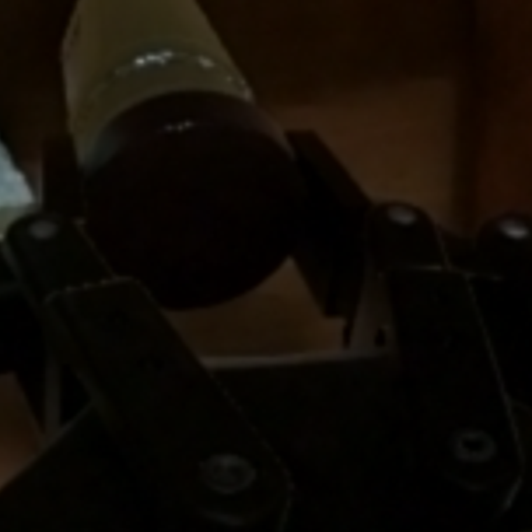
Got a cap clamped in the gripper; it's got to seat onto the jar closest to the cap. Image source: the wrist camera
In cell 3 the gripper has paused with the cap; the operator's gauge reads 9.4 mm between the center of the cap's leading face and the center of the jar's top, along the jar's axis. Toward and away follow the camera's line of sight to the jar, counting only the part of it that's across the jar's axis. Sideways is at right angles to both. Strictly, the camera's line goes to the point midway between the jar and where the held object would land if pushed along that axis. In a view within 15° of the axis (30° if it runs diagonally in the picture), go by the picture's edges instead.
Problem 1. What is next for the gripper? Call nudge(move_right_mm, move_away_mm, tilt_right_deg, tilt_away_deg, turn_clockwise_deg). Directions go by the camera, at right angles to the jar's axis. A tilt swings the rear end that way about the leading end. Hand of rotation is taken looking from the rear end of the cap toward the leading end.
nudge(0.0, 0.8, 2, -3, 0)
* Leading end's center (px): (184, 188)
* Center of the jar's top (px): (177, 167)
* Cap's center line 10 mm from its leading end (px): (193, 218)
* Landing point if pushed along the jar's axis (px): (176, 164)
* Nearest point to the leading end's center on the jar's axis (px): (185, 191)
